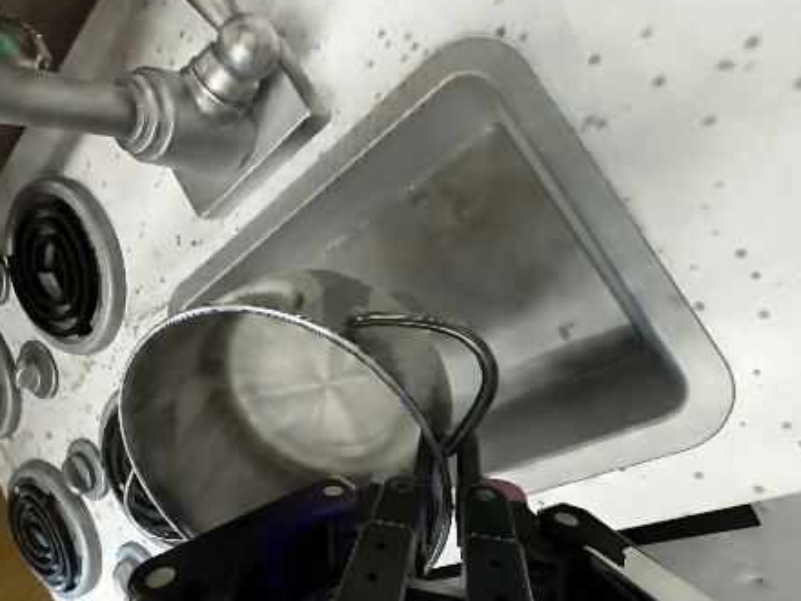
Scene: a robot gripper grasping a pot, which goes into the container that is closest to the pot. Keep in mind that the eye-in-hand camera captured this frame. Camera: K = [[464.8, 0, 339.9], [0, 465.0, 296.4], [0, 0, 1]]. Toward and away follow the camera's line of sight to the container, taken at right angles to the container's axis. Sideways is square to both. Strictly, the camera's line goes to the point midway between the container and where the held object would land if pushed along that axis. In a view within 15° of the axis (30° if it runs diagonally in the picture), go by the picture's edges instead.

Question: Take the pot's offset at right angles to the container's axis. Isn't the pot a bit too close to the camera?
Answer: No

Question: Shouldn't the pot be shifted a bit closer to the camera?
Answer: Yes

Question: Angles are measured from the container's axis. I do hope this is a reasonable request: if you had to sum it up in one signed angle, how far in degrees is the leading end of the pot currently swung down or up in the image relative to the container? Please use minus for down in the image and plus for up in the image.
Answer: +13.3°

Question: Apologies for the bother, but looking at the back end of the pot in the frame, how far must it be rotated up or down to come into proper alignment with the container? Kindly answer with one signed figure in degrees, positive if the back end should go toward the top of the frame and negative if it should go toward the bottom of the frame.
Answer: +13.3°

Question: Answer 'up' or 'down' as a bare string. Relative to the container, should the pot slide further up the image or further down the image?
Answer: up

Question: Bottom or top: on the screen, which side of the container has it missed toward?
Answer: bottom

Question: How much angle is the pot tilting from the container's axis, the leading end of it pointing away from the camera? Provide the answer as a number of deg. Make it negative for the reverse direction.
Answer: 1.5

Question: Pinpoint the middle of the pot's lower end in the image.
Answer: [327, 382]

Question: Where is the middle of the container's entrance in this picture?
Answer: [367, 347]

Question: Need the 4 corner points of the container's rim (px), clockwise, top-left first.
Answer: [176, 314], [475, 57], [705, 405], [297, 536]

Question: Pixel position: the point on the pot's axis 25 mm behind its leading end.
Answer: [307, 413]

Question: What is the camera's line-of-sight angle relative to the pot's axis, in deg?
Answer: 38.3

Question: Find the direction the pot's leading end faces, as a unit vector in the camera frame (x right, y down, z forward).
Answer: [0.33, -0.36, 0.87]

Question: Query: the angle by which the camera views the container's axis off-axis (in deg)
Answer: 31.2

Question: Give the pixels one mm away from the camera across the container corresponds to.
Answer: 1.7

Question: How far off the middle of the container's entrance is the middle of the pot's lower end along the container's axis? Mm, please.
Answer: 28 mm

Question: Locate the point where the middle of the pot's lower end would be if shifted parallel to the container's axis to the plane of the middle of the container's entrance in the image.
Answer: [355, 364]

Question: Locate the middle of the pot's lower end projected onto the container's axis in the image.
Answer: [340, 364]
